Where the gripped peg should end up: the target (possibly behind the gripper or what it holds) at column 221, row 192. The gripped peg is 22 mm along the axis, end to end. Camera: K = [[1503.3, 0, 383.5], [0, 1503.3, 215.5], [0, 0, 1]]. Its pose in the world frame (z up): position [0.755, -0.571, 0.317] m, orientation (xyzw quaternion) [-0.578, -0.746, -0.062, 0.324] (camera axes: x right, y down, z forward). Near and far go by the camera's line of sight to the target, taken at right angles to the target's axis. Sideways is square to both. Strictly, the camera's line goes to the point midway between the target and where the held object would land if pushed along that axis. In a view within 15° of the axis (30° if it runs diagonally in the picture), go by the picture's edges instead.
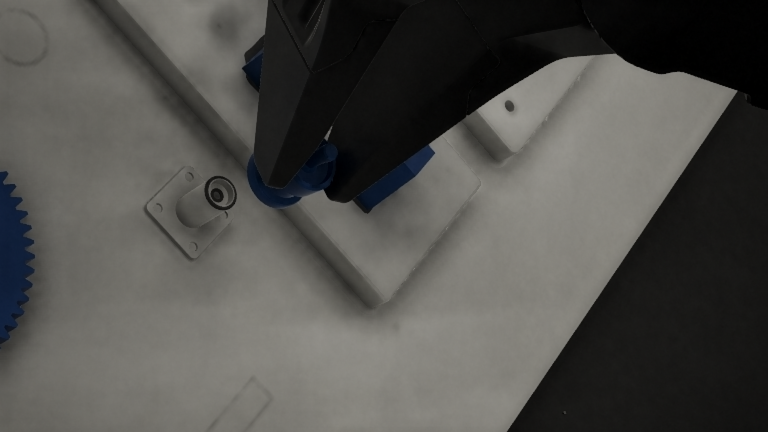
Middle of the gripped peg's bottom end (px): (273, 177)
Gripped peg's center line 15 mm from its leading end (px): (312, 160)
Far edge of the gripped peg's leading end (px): (295, 163)
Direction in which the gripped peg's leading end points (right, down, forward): [-0.60, 0.22, 0.77]
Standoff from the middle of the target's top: 2.5 cm
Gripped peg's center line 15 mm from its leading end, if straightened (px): (309, 155)
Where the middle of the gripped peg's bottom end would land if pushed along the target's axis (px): (219, 209)

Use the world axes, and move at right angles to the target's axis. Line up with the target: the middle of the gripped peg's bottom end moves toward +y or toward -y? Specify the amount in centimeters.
0.0 cm

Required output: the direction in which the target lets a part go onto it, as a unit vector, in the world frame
[0.00, 0.00, -1.00]

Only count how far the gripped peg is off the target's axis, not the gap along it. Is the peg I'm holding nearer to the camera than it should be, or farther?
It's nearer than it should be.

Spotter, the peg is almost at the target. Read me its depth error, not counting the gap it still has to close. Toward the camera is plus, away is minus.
+3 mm

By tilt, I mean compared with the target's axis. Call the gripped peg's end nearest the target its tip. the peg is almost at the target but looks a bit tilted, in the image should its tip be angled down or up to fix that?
its tip should be angled down.

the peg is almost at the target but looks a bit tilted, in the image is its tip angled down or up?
its tip is angled up.

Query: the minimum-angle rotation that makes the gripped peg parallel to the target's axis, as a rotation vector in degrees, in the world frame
[4, -2, 0]
